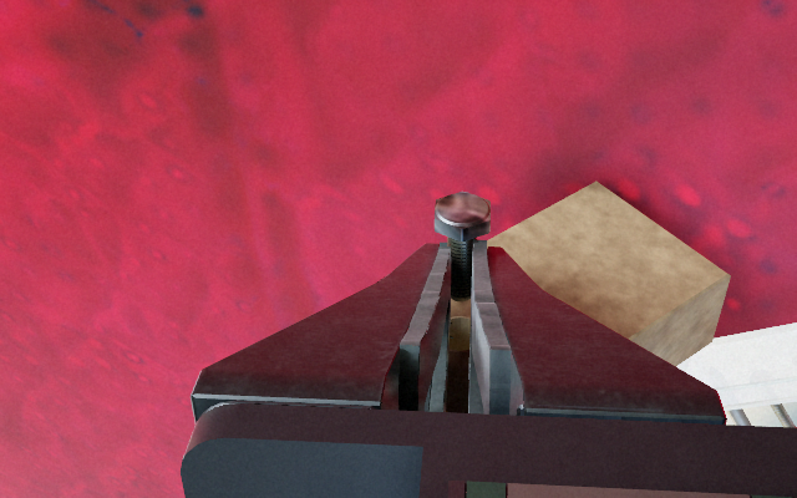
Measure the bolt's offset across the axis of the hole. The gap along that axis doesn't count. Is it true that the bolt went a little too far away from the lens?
Yes

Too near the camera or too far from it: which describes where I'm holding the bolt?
Too far from it.

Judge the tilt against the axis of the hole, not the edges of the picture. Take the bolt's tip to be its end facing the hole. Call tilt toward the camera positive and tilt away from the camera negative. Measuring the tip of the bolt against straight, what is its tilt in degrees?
+4°

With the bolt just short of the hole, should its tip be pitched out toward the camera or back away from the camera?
Back away from the camera
